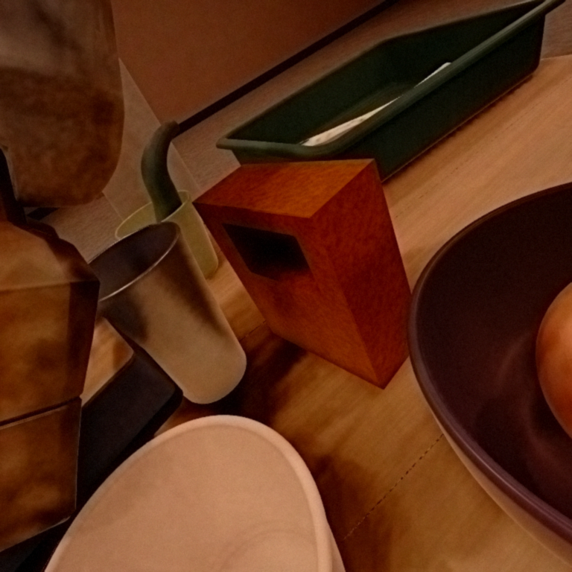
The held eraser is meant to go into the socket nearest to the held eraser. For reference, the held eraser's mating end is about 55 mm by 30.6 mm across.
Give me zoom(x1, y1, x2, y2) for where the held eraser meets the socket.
zoom(40, 130, 390, 480)
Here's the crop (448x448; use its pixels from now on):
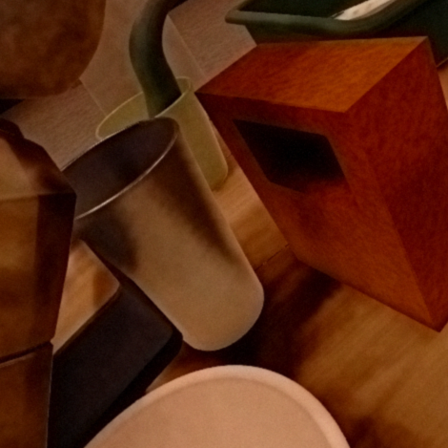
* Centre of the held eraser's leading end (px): (129, 283)
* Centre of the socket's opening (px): (292, 162)
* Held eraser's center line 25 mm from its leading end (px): (71, 341)
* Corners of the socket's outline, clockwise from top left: (231, 118), (325, 135), (362, 213), (268, 181)
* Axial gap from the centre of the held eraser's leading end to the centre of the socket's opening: 71.6 mm
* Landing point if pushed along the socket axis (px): (273, 155)
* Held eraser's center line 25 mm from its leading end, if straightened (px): (66, 338)
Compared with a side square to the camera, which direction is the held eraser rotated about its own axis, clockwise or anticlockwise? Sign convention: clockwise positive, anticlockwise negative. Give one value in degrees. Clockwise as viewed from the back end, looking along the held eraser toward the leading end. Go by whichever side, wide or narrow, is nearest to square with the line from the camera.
28.1
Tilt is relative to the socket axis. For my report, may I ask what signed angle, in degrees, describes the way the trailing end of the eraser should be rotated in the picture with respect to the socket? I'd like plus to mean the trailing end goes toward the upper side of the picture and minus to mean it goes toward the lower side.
+4.0°
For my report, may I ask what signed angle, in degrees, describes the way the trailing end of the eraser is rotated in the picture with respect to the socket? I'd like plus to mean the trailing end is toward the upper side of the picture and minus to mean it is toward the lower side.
-4.0°
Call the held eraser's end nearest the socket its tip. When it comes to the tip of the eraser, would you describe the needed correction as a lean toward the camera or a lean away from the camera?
Away
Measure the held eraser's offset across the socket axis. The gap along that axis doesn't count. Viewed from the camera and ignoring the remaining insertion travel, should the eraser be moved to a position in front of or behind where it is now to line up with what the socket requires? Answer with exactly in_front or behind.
in_front
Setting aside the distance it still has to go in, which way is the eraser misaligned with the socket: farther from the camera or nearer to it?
Farther
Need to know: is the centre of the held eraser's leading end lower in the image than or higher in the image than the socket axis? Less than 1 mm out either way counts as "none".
Higher
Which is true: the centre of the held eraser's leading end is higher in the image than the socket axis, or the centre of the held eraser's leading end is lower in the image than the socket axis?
Higher
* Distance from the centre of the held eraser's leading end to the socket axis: 11.7 mm
